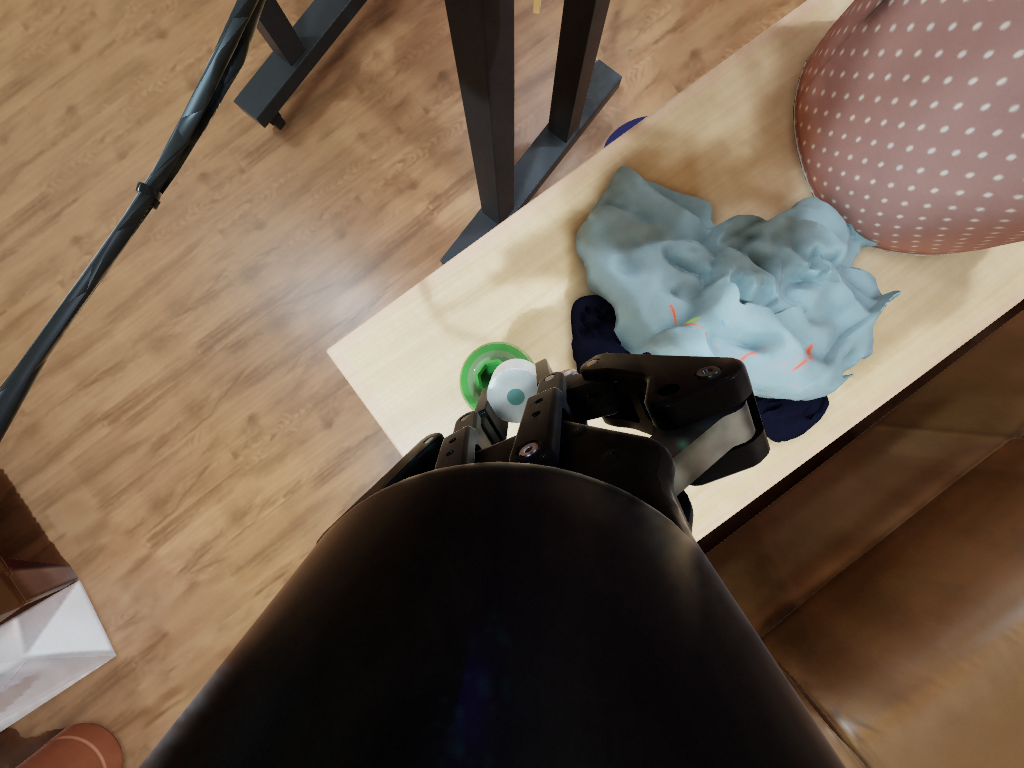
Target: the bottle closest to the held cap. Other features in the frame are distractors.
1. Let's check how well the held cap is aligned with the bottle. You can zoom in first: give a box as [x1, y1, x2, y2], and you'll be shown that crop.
[440, 330, 590, 480]
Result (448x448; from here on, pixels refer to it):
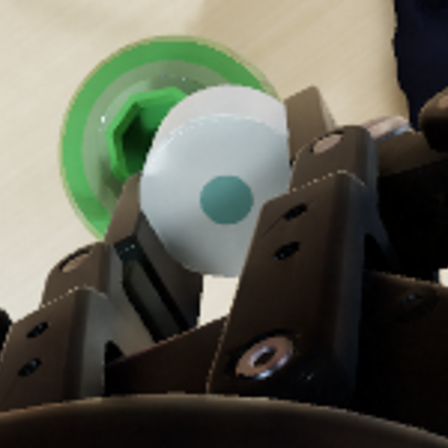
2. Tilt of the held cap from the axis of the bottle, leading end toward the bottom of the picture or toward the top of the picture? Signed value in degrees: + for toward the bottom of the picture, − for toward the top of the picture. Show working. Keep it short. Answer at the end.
Leading end at (230, 160)
20 mm back along its center line: (226, 198)
If it were straight, that would be at (231, 157)
The difference has a component of 41.0 px toward the bottom of the picture
At about 5.91 px/mm, that's 41.0 / 5.91 = 6.9 mm
Its back end leans asin(6.9 / 20) = 20° that way, so its leading end points toward the top of the picture
Final answer: -20
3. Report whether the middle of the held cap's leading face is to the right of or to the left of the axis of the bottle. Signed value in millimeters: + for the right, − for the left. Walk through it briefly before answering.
Leading end at (230, 160), bottle at (162, 144)
Gap along the axis ≈ 18.0 mm
Pushed straight on, it lands at (229, 161)
Its miss has a component of 67.0 px to the right
Scale that way ≈ 4.73 px/mm
Offset = 67.0 / 4.73 = 14.2 mm
Final answer: 14.2
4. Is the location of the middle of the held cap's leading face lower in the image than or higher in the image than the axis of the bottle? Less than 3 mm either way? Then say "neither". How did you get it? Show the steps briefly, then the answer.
Leading end at (230, 160), bottle at (162, 144)
Gap along the axis ≈ 18.0 mm
Pushed straight on, it lands at (229, 161)
Its miss has a component of 17.7 px toward the bottom of the picture
Scale that way ≈ 4.73 px/mm
Offset = 17.7 / 4.73 = 3.7 mm
Final answer: Lower
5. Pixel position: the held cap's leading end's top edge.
(229, 83)
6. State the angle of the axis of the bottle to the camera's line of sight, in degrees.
4 deg
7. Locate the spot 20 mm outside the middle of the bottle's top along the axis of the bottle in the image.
(155, 140)
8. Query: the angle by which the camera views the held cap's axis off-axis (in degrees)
19 deg
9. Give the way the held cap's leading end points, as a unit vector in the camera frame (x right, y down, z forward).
[0.05, -0.33, 0.94]
